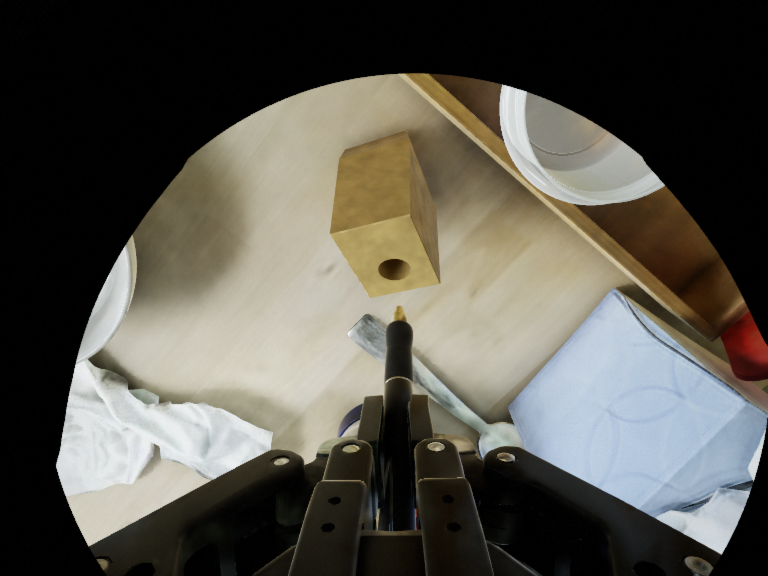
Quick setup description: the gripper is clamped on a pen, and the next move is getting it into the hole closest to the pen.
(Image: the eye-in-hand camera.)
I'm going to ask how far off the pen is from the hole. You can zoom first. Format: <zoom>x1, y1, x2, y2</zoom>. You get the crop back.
<zoom>310, 210, 500, 400</zoom>
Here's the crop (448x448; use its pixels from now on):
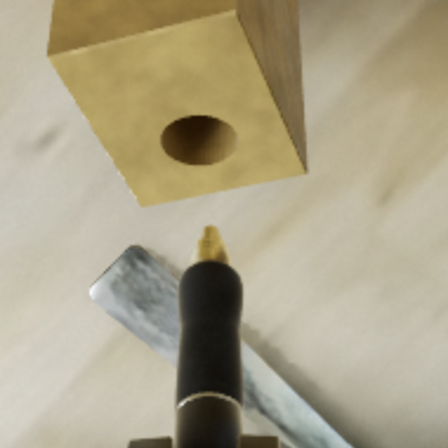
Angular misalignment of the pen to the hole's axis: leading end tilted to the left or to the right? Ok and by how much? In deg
0 degrees
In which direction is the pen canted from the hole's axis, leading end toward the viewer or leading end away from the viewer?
away
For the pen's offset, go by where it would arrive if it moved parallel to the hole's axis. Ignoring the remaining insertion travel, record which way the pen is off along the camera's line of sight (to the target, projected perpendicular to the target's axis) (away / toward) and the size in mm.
Away, 2 mm
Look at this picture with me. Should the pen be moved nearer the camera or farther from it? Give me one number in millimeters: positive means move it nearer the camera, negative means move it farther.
+2 mm
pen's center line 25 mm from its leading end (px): (210, 322)
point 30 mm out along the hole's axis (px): (197, 262)
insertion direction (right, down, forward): [0.02, -0.78, 0.62]
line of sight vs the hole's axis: 49 degrees
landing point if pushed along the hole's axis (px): (211, 148)
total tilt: 13 degrees
